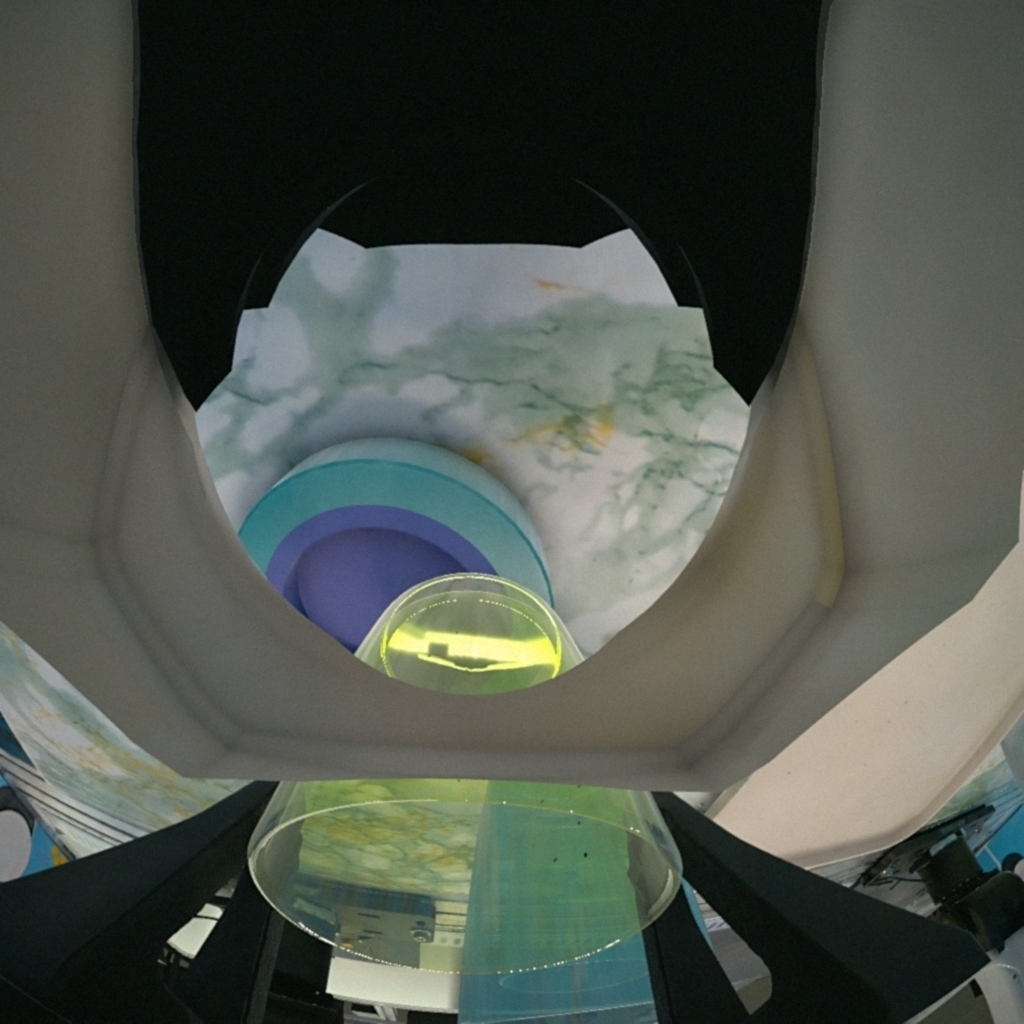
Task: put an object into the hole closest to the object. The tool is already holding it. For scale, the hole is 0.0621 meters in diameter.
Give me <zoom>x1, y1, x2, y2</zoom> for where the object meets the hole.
<zoom>150, 434, 740, 1024</zoom>
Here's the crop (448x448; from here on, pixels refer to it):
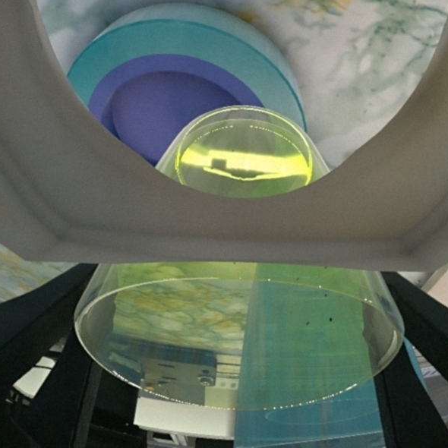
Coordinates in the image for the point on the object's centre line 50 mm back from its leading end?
(239, 272)
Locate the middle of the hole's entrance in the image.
(176, 144)
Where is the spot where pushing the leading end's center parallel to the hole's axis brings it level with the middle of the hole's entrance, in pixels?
(244, 160)
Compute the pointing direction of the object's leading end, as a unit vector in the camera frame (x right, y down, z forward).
[-0.04, -0.34, 0.94]
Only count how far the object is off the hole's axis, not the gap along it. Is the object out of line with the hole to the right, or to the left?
right
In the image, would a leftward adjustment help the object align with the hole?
Yes
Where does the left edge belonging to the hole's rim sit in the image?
(100, 126)
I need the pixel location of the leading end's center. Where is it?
(244, 168)
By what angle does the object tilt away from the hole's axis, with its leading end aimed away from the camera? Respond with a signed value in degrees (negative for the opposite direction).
4
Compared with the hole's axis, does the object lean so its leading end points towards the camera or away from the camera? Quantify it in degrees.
Away, 4°
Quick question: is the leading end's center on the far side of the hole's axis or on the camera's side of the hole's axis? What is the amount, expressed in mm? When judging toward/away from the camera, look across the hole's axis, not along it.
Far side, 1.9 mm
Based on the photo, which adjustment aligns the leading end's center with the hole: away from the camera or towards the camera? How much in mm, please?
Towards, 1.9 mm
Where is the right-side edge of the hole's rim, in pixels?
(256, 159)
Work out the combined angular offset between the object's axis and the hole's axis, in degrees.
5°
